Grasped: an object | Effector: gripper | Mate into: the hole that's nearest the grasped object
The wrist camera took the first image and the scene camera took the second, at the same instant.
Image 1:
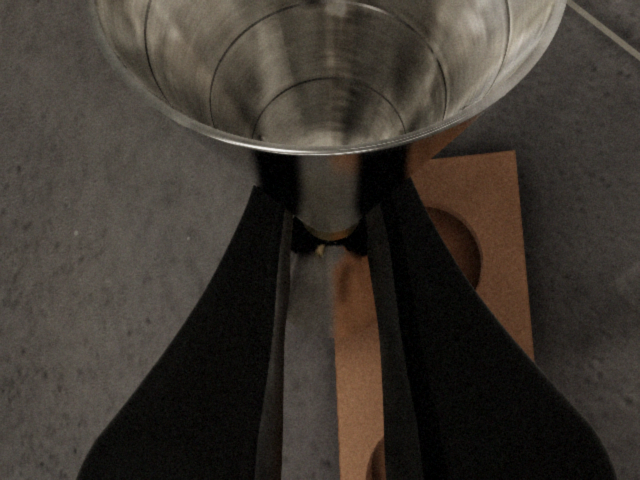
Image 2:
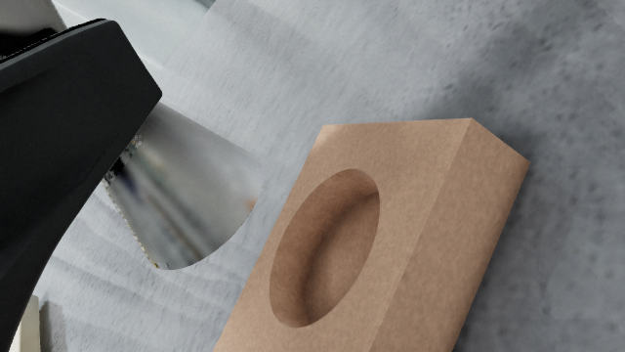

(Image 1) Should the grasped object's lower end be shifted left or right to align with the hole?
right
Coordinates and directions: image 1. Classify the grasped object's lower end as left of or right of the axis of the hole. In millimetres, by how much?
25.4 mm left
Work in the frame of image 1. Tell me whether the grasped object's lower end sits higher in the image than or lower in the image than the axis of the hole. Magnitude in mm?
5.0 mm lower
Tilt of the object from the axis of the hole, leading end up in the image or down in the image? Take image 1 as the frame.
down
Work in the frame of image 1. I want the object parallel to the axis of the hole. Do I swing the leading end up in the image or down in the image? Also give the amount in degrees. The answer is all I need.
14 deg up
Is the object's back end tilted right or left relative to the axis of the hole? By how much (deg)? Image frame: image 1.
13 deg right
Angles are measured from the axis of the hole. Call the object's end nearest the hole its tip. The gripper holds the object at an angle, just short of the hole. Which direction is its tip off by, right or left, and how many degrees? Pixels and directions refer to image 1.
Left, 13 degrees
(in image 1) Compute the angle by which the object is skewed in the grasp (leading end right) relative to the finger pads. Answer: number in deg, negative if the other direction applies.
0
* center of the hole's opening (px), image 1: (417, 261)
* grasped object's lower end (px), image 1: (332, 273)
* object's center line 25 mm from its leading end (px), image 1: (331, 247)
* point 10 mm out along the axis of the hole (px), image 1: (415, 259)
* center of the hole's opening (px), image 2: (320, 244)
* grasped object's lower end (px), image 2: (203, 207)
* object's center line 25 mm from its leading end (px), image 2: (141, 149)
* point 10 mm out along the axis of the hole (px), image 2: (290, 228)
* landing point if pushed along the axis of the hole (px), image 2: (274, 243)
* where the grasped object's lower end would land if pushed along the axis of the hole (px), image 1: (348, 276)
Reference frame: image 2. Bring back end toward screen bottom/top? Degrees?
Toward screen bottom, 14°
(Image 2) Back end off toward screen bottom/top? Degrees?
Toward screen top, 14°
